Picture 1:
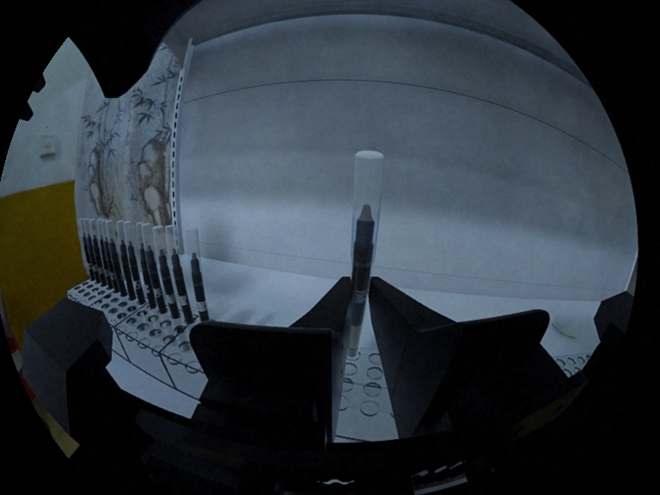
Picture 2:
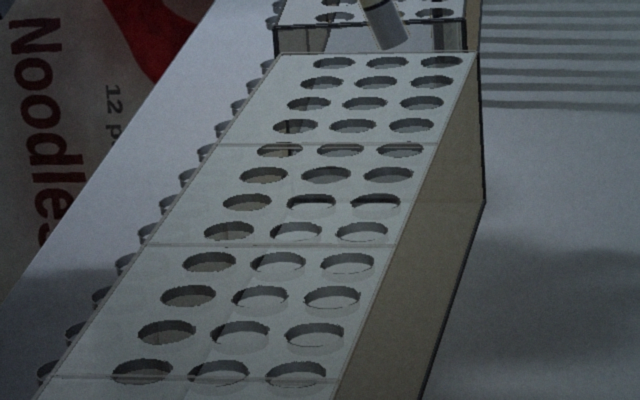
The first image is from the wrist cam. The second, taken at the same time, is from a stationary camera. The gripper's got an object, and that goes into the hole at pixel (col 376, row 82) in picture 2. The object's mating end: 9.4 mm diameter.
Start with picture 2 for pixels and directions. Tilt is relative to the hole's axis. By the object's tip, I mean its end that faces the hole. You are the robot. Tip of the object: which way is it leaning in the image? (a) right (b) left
a

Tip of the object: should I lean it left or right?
Left.

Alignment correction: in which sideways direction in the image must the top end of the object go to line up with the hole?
Right

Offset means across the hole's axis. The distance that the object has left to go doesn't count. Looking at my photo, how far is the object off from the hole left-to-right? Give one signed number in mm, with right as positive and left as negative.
+6 mm

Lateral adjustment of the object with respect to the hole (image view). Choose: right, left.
Left

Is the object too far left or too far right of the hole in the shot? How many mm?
Right, 6 mm
